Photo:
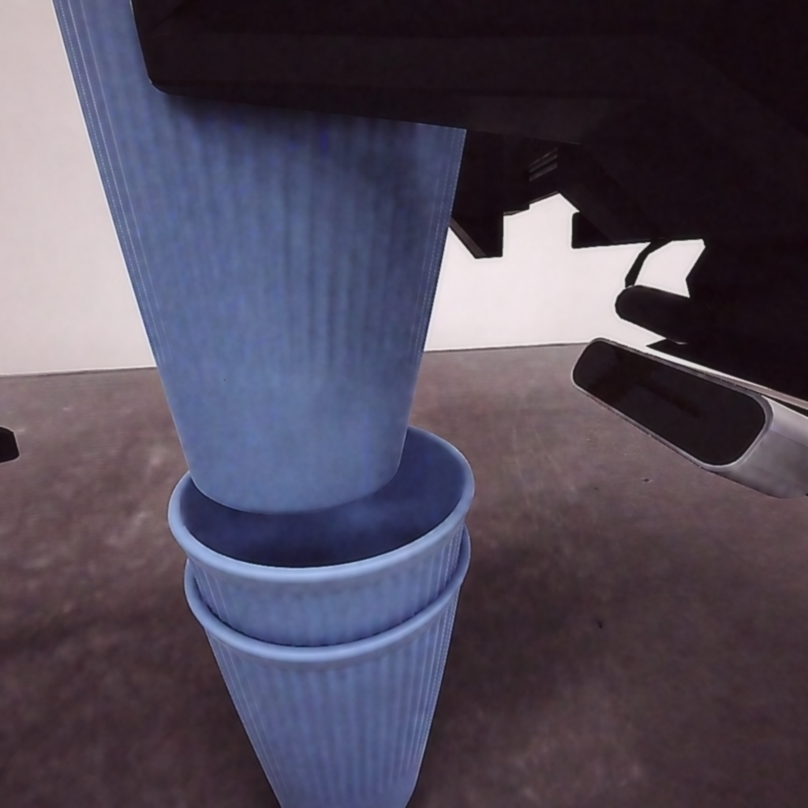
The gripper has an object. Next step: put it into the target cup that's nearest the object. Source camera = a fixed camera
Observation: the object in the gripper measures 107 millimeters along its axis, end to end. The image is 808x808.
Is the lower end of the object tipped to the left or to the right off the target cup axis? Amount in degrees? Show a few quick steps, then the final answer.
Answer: Lower end at [301, 459]
50 mm back along its center line: [296, 274]
If it were straight, that would be at [284, 274]
The difference has a component of 12.2 px to the right
At about 4.27 px/mm, that's 12.2 / 4.27 = 2.9 mm
Its back end leans asin(2.9 / 50) = 3° that way, so its lower end points to the left
So: left, 3°
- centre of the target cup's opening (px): [329, 470]
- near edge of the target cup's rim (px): [343, 563]
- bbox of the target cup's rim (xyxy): [180, 419, 463, 566]
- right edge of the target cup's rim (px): [456, 456]
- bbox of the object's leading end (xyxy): [191, 422, 399, 517]
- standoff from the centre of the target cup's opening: 4.2 mm
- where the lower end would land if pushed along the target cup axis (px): [302, 472]
